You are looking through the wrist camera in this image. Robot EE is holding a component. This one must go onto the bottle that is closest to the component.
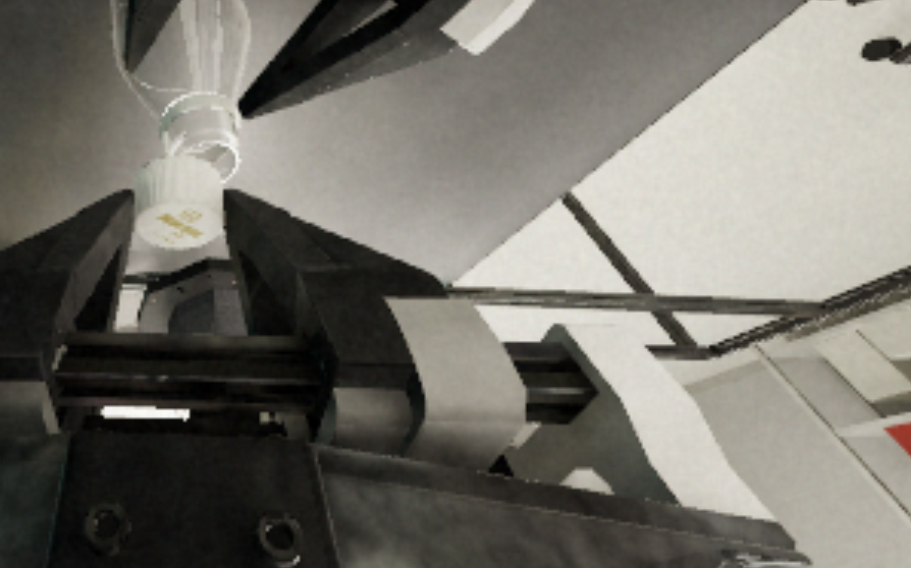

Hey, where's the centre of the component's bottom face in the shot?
(178, 183)

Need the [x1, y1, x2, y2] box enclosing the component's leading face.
[134, 153, 222, 208]

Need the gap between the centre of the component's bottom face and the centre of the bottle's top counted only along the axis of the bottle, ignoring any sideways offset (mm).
10 mm

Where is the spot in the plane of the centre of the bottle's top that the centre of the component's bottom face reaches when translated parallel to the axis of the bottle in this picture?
(175, 162)

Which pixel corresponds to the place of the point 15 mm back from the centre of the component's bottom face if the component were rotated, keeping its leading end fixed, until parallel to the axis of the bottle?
(182, 216)

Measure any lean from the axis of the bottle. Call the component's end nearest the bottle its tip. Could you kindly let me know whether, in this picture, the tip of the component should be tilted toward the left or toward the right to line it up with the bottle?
The tip should be tilted toward the left.

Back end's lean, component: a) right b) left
b

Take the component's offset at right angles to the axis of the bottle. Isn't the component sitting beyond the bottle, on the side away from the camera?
No

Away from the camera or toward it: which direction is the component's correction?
Away from the camera.

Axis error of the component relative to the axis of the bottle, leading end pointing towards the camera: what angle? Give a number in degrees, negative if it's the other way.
3.4
